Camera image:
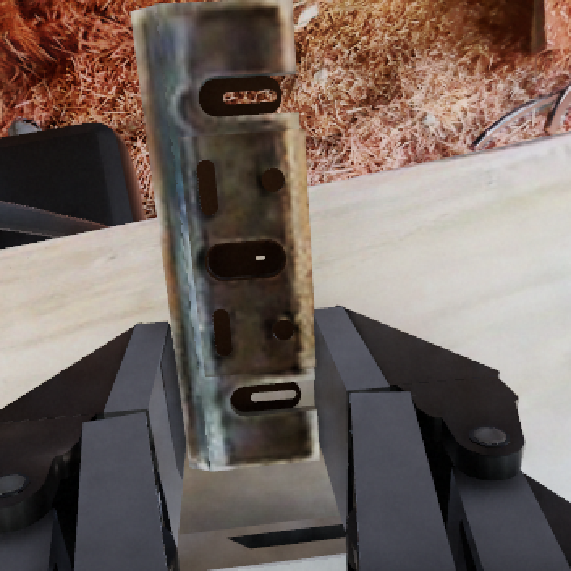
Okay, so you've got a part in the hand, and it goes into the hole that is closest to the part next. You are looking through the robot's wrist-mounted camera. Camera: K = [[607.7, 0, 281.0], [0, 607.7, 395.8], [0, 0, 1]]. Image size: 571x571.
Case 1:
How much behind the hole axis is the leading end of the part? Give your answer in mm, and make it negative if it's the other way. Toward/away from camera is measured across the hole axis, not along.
1.9
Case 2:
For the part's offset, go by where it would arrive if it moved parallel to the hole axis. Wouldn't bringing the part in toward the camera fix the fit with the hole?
Yes
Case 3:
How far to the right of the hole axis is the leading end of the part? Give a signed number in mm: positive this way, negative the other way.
-7.2
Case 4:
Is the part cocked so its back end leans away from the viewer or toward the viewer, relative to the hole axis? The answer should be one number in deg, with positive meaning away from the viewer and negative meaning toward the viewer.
1.4
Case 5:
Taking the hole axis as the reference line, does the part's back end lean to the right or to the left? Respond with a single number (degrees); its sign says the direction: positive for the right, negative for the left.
0.6
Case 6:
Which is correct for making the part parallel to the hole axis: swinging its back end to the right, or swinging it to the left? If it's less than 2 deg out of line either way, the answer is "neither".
neither
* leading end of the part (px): (254, 464)
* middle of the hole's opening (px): (296, 536)
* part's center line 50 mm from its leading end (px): (231, 207)
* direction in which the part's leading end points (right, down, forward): [0.07, 0.95, 0.31]
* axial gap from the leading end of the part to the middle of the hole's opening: 16.6 mm
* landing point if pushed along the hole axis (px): (262, 534)
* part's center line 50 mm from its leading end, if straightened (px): (228, 207)
